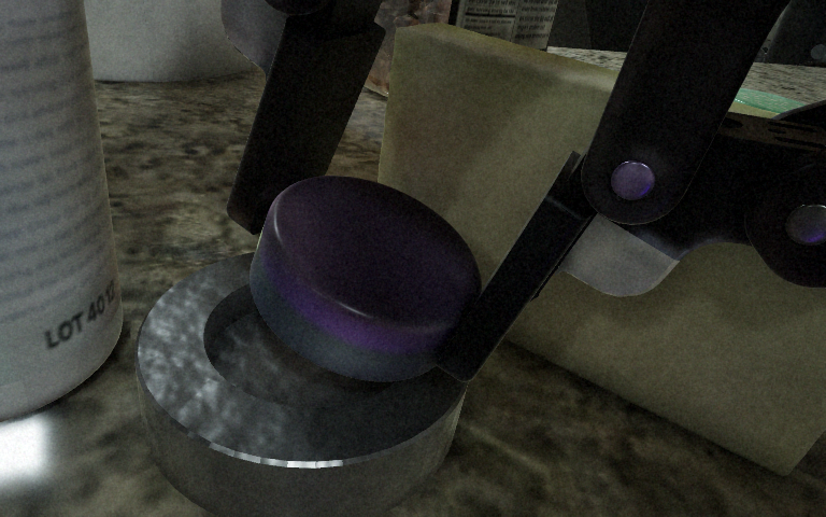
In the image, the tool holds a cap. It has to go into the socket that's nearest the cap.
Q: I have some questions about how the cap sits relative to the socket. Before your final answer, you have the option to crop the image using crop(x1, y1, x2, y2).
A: crop(110, 7, 620, 517)
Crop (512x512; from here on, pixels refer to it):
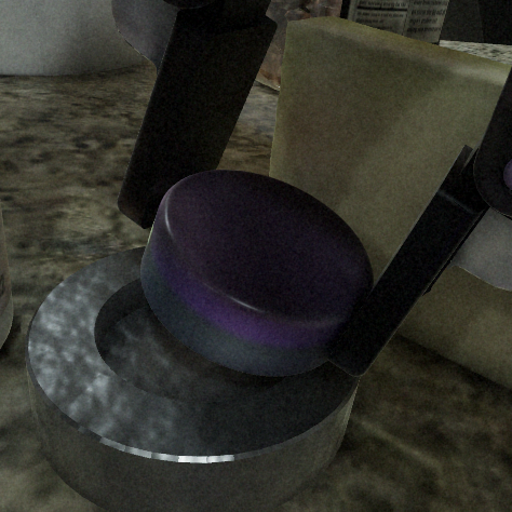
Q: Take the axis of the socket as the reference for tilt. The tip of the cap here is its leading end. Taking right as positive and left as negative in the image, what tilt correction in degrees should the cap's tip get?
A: 14°
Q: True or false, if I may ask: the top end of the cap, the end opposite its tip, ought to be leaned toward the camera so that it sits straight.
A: False
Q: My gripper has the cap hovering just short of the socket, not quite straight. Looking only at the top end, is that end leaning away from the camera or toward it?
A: Toward the camera.
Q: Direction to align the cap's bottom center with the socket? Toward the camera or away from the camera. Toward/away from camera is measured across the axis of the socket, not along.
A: away
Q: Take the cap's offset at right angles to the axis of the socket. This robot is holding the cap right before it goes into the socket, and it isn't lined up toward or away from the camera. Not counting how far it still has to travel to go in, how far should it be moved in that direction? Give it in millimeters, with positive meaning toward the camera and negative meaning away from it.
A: -3.5 mm
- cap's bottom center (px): (247, 290)
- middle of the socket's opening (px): (204, 325)
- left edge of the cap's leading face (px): (141, 259)
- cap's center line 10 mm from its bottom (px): (266, 250)
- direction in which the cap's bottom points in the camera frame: [-0.39, 0.73, 0.57]
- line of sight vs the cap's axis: 50°
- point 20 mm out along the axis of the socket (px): (211, 238)
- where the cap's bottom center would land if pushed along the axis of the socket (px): (241, 339)
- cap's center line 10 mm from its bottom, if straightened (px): (253, 243)
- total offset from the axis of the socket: 8.3 mm
